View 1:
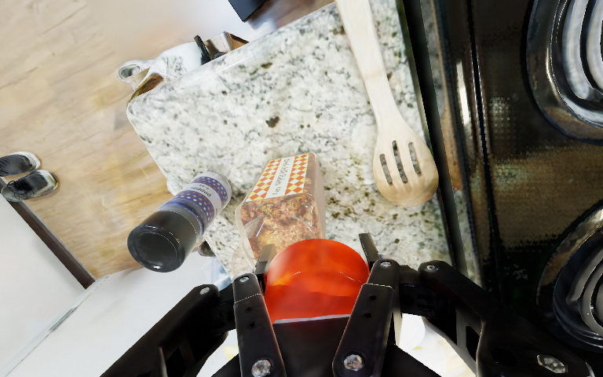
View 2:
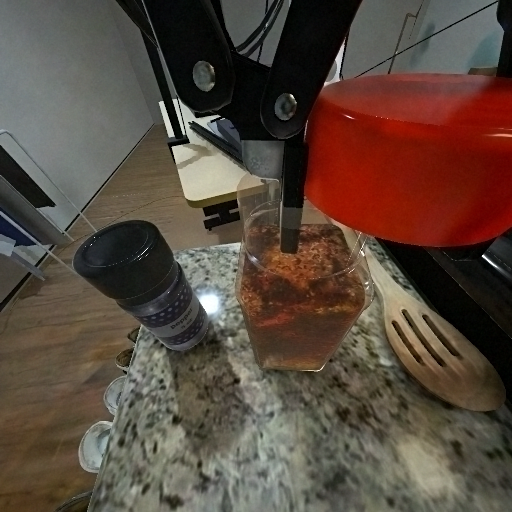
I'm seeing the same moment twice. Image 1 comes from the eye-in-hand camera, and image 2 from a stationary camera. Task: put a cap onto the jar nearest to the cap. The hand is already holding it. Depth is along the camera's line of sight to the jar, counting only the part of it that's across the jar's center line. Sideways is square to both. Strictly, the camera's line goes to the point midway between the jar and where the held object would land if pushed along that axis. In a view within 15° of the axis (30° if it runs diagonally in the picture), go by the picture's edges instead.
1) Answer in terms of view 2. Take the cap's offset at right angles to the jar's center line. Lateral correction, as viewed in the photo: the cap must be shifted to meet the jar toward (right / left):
Left

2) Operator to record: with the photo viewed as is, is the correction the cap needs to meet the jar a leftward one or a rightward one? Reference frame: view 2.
Leftward

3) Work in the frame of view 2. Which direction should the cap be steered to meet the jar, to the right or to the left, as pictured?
It should be steered to the left.
